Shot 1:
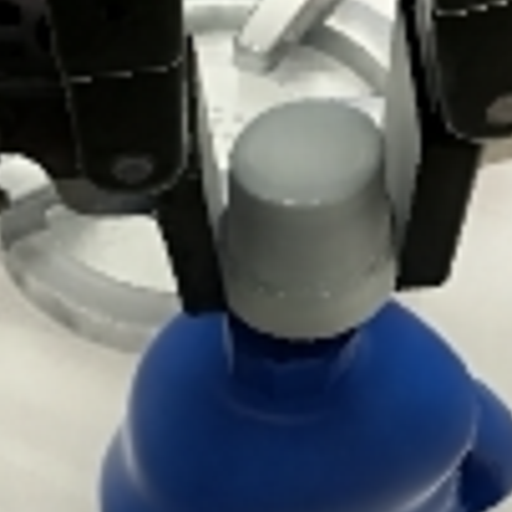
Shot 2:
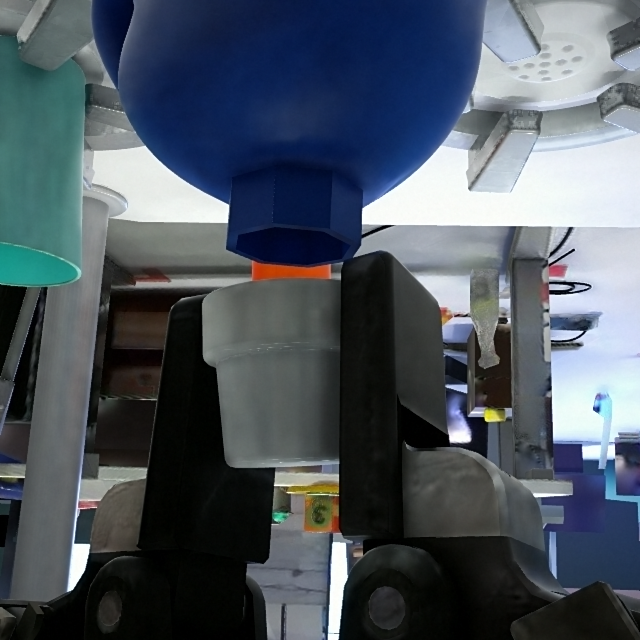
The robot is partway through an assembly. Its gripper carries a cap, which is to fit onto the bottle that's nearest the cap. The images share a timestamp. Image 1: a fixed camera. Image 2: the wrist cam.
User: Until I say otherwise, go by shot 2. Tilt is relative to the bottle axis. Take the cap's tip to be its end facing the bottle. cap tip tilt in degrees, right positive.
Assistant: -4.4

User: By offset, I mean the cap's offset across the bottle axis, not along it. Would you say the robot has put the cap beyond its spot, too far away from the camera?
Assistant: Yes

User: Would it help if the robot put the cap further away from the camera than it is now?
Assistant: No
